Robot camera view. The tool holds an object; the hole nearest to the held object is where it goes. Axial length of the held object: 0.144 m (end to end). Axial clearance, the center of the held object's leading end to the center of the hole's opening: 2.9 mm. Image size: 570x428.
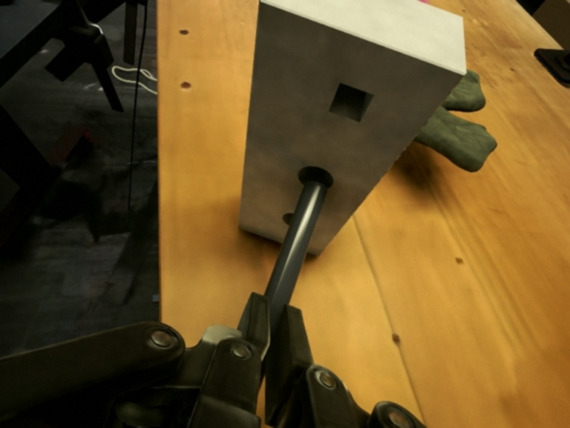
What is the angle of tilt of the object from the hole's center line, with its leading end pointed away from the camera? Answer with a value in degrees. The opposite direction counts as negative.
-14
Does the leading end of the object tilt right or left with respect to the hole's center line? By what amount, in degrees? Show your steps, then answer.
Leading end at [317, 185]
50 mm back along its center line: [280, 288]
If it were straight, that would be at [287, 285]
The difference has a component of 5.7 px left
At about 2.5 px/mm, that's 5.7 / 2.5 = 2.3 mm
Its back end leans asin(2.3 / 50) = 3° that way, so its leading end points right
So: Right, 3 degrees
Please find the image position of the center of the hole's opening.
[315, 178]
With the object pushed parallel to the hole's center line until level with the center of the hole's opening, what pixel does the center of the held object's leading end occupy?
[318, 180]
